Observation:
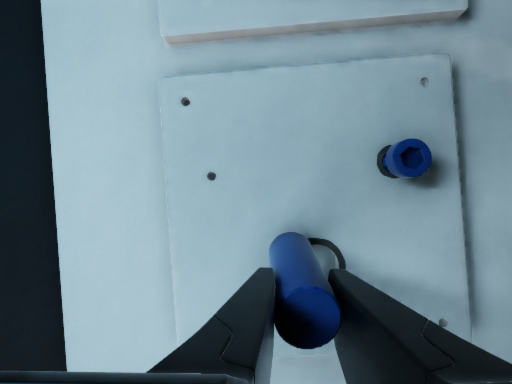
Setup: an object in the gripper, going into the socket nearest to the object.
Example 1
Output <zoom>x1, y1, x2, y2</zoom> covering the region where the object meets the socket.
<zoom>200, 190, 360, 350</zoom>
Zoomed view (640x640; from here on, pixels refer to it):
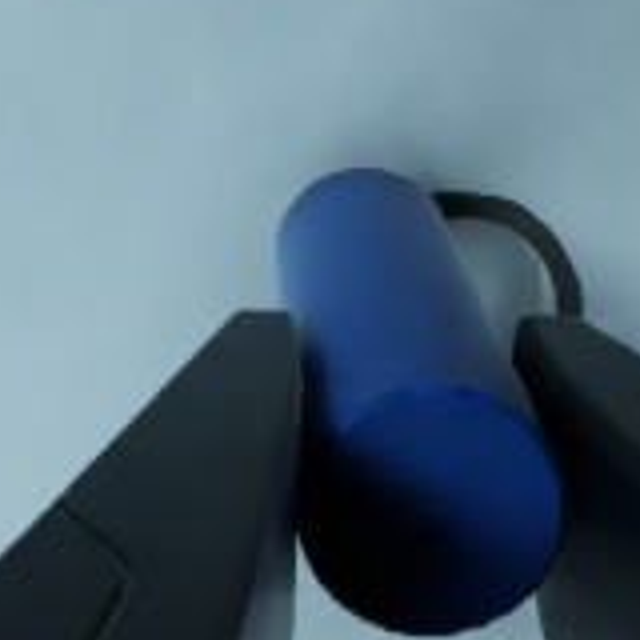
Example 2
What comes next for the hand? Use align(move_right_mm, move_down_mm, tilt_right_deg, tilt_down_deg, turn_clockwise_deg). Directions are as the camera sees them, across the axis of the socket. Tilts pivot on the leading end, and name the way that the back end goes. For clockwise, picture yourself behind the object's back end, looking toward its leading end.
align(10.0, 6.1, -2, -9, 0)
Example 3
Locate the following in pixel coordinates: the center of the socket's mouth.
(465, 308)
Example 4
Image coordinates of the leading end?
(362, 251)
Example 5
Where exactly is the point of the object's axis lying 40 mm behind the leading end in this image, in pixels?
(415, 445)
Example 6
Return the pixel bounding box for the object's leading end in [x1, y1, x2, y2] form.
[274, 166, 450, 334]
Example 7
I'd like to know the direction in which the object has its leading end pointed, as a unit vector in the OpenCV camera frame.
[0.01, -0.15, 0.99]
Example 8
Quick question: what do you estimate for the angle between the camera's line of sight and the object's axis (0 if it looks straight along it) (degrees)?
19°
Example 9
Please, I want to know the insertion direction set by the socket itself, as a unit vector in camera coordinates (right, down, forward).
[0.03, 0.00, 1.00]
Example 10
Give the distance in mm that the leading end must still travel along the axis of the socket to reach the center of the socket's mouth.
Unclear from nearly end-on: roughly 1 to 16 mm. A look from the side would settle it.
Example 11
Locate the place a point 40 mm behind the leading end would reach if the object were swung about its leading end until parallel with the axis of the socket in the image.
(400, 350)
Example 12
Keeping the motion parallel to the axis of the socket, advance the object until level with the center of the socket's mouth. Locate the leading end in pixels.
(359, 243)
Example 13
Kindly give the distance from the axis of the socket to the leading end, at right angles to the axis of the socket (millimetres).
11.7 mm
